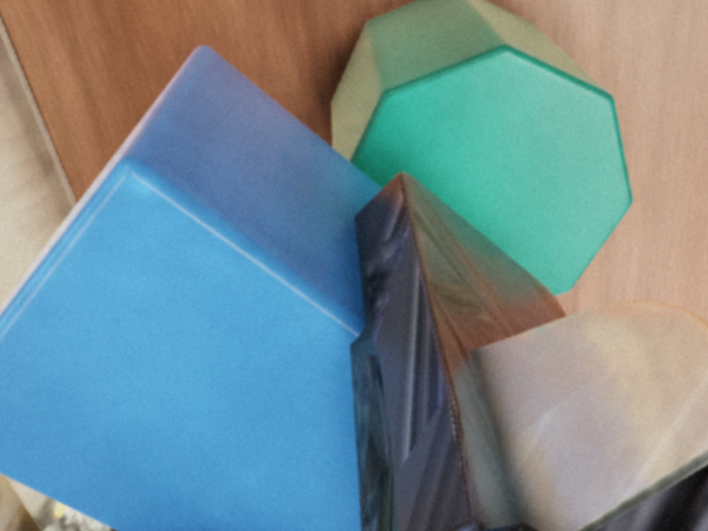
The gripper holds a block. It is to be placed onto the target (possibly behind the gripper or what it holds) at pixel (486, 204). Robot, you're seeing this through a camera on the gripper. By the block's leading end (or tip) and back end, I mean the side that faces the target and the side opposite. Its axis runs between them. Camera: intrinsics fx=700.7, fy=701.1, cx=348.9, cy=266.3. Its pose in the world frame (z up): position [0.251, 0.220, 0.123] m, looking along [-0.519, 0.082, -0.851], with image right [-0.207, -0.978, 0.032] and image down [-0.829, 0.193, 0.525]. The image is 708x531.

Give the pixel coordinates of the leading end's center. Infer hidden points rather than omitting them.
(341,307)
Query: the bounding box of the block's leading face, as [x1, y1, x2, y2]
[46, 37, 600, 487]
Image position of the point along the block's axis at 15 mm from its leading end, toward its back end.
(343,395)
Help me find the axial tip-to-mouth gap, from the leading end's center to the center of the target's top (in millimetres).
16.0
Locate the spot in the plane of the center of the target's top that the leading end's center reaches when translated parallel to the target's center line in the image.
(338,239)
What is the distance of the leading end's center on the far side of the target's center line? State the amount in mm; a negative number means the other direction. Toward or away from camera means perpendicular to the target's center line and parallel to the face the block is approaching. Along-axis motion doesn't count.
0.2
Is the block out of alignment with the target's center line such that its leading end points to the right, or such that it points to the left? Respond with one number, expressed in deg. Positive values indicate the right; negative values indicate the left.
0
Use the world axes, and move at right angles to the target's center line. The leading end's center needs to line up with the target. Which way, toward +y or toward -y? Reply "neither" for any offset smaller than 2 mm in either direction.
-y
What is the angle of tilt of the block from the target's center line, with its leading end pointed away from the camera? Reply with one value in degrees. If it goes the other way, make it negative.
0
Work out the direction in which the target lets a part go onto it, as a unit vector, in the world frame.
[0.00, 0.00, -1.00]
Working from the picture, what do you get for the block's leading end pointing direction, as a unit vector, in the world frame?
[0.00, -0.01, -1.00]
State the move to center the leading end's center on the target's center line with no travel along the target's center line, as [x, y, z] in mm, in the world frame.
[0.9, -20.2, 0.0]
